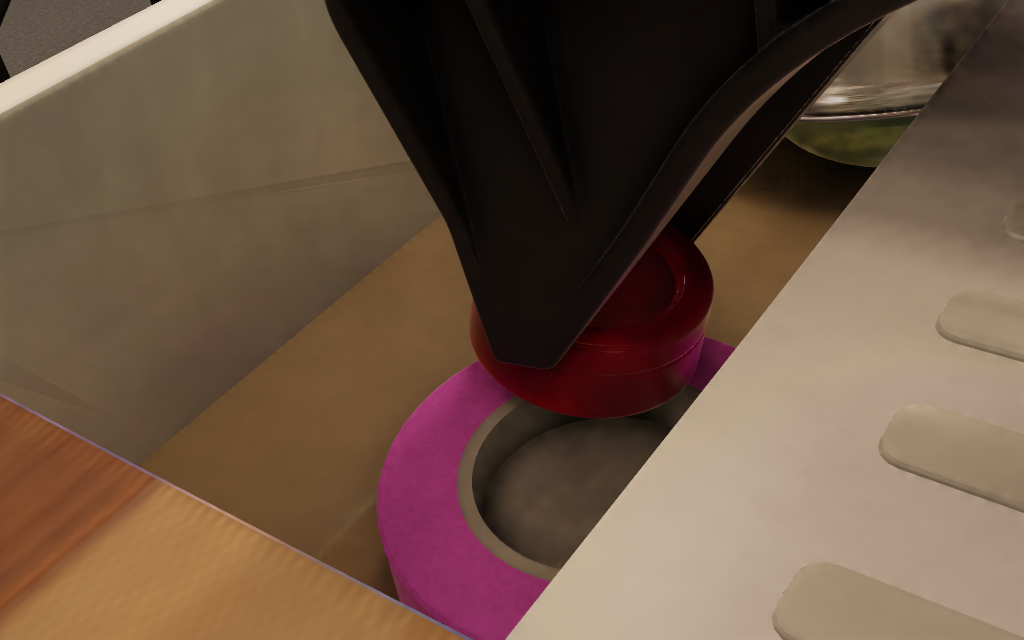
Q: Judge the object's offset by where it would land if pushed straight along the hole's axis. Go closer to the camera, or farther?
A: Closer.
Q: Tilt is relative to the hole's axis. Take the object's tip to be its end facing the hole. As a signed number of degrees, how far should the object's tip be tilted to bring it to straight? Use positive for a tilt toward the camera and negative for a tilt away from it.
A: +5°
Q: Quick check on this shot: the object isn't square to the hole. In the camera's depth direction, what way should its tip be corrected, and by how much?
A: Toward the camera, 5°
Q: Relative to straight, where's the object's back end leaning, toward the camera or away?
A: It's leaning toward the camera.
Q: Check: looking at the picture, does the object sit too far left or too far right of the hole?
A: Too far left
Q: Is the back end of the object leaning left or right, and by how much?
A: Right, 12°
